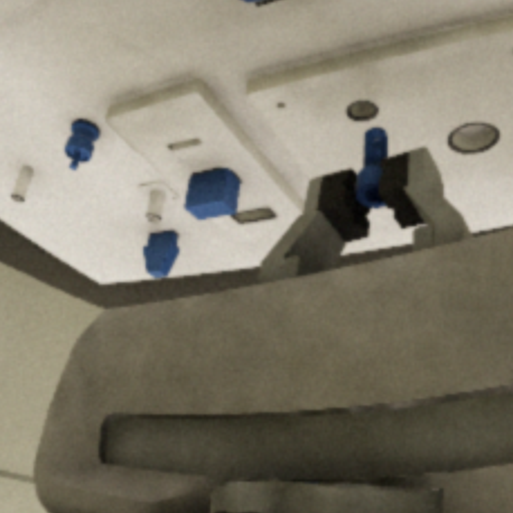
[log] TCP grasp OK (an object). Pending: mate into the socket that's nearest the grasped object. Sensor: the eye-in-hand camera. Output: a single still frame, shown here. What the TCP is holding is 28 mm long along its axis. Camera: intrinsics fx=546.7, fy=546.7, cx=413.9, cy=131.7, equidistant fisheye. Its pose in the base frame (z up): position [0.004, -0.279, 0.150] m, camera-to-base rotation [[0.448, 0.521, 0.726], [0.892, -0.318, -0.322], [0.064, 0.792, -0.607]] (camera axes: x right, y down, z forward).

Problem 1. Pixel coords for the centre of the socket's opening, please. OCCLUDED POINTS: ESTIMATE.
(362, 111)
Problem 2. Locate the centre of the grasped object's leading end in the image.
(375, 135)
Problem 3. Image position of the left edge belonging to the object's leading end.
(364, 135)
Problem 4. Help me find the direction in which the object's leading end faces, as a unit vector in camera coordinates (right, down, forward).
[-0.05, -0.68, 0.73]
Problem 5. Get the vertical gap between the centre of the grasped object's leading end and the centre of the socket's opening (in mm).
16.6 mm
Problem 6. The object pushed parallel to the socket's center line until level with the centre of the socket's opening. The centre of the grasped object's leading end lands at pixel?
(375, 100)
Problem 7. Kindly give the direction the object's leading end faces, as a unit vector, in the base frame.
[0.16, -0.06, -0.99]
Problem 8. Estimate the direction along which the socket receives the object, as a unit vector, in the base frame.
[0.00, 0.00, -1.00]
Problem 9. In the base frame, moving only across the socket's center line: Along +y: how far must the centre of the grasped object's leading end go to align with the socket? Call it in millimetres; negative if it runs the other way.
-7.3
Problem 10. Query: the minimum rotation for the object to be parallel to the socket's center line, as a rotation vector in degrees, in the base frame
[3, 9, 0]
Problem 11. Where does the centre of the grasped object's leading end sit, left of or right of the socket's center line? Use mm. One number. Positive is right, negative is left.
+4.8
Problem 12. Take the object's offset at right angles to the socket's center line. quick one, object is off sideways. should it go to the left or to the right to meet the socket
to the left
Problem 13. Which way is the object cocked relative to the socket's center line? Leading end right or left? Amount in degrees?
Right, 1°
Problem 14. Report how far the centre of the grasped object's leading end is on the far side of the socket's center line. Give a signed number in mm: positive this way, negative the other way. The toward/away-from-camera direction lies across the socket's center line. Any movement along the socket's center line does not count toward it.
-6.4
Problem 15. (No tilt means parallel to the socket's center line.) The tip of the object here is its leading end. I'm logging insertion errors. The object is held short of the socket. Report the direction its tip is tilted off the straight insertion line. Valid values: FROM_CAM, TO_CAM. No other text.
FROM_CAM
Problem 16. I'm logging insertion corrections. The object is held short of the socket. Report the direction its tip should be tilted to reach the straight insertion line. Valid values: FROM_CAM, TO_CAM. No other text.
TO_CAM
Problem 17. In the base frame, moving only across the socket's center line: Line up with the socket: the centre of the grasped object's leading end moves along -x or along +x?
+x
